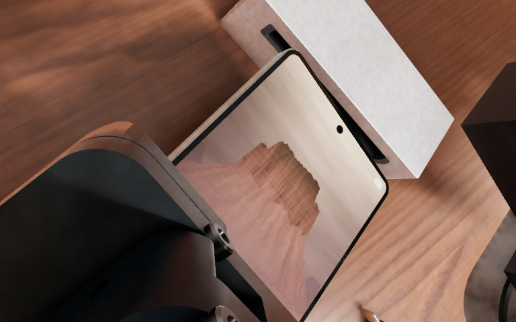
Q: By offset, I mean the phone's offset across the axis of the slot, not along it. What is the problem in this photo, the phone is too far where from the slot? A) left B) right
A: B

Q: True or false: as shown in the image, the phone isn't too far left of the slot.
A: True

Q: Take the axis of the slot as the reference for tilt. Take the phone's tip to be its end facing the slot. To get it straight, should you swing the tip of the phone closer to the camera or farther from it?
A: closer

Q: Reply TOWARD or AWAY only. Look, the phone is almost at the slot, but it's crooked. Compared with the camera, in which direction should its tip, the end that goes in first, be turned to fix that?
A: TOWARD

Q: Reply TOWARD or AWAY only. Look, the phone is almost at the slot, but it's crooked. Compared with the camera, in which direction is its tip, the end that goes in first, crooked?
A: AWAY

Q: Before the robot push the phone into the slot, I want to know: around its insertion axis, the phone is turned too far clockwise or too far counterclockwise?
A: Too far clockwise

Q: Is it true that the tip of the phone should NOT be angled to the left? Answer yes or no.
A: no

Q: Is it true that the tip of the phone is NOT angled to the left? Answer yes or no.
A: yes

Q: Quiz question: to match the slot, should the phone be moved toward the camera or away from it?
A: Away from it

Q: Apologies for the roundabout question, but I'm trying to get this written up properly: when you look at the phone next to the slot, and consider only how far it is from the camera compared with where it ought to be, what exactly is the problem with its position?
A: It's too close to the camera
